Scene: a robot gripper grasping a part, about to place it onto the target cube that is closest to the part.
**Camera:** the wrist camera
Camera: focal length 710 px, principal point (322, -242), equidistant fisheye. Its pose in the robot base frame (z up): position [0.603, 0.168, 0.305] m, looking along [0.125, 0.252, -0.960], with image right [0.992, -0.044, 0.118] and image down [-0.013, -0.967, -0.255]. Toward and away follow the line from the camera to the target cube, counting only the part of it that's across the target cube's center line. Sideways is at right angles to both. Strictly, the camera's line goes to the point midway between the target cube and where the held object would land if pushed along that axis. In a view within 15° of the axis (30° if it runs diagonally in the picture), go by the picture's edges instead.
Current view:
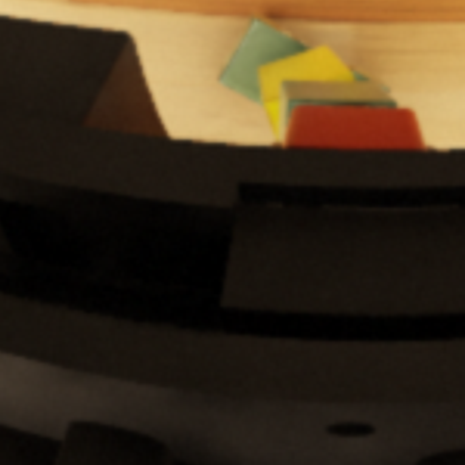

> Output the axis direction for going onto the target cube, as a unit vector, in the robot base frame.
[0.00, 0.00, -1.00]
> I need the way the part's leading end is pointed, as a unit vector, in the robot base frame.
[0.16, 0.07, -0.99]
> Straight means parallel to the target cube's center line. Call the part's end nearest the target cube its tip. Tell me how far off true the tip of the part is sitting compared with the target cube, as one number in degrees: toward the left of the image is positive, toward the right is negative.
-10°
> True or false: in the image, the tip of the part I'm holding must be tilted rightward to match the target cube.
False
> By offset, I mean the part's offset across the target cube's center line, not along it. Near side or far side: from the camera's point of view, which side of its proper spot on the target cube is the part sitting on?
Near side
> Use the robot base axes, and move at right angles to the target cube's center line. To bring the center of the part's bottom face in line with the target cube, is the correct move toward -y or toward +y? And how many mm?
-y, 3 mm
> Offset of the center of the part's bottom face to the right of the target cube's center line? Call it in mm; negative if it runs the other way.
+1
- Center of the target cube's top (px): (340, 153)
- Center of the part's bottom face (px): (351, 161)
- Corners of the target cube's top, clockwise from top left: (286, 99), (399, 100), (392, 202), (281, 202)
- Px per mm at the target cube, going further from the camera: 3.5
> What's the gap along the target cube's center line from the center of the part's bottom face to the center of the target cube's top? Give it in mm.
Unclear from this far: roughly 1 to 21 mm. A closer look would settle it.
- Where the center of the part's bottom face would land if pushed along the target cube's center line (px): (340, 142)
